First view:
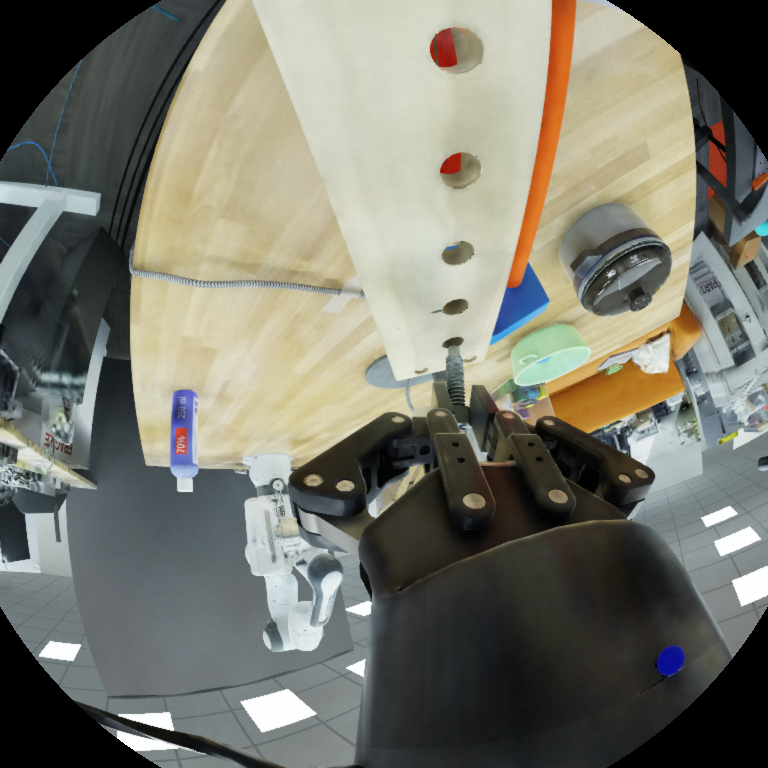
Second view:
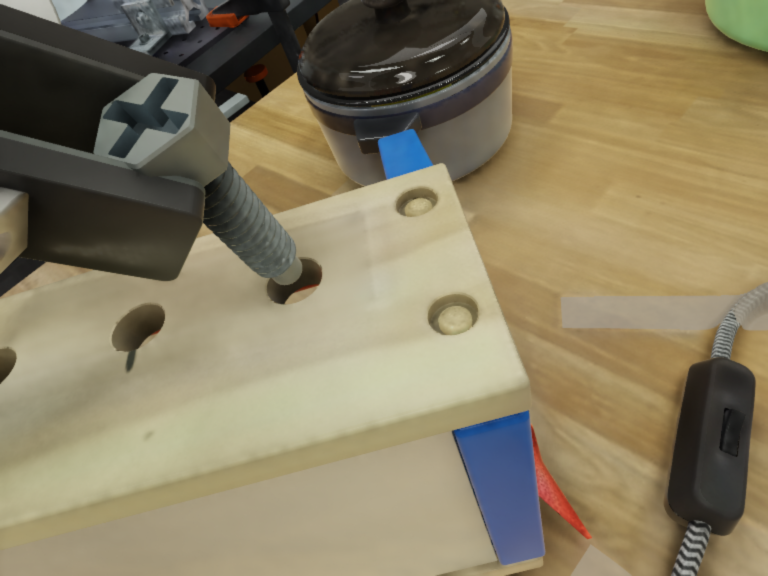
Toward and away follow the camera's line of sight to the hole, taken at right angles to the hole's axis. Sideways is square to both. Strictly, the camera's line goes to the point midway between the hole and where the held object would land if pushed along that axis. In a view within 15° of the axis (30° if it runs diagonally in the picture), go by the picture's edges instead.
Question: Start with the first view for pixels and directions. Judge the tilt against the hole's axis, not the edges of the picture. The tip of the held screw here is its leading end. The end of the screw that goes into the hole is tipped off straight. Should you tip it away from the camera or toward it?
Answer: toward

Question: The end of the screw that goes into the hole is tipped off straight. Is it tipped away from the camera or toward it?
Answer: away

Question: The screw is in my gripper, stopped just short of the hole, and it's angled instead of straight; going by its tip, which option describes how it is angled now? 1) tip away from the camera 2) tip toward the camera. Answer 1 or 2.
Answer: 1

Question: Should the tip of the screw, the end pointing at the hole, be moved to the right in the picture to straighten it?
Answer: No
